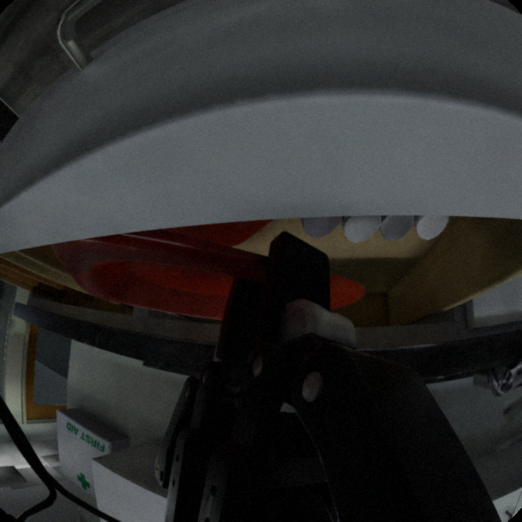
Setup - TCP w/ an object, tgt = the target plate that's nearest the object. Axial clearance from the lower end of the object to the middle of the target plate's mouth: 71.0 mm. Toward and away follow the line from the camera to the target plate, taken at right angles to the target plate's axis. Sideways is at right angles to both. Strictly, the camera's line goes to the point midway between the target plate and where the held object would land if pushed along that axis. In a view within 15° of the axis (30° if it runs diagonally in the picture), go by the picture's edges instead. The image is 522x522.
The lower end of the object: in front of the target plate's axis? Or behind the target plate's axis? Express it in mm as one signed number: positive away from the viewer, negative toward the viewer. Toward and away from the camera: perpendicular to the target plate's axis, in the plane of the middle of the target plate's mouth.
-42.9
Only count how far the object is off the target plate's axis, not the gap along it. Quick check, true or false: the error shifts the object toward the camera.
True
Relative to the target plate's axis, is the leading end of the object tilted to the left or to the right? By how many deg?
left, 1°
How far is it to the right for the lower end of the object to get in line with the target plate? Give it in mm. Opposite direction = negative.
-20.9
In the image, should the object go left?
Yes
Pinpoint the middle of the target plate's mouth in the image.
(183,204)
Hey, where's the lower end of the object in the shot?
(199,276)
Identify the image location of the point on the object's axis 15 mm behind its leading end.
(196,301)
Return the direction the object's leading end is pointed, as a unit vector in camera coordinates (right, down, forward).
[0.04, -0.94, 0.35]
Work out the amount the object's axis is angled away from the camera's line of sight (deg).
74°
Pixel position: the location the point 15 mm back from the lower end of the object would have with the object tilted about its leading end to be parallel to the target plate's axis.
(196,301)
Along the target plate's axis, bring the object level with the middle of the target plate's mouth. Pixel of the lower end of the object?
(216,180)
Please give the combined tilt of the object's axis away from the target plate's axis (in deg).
2°
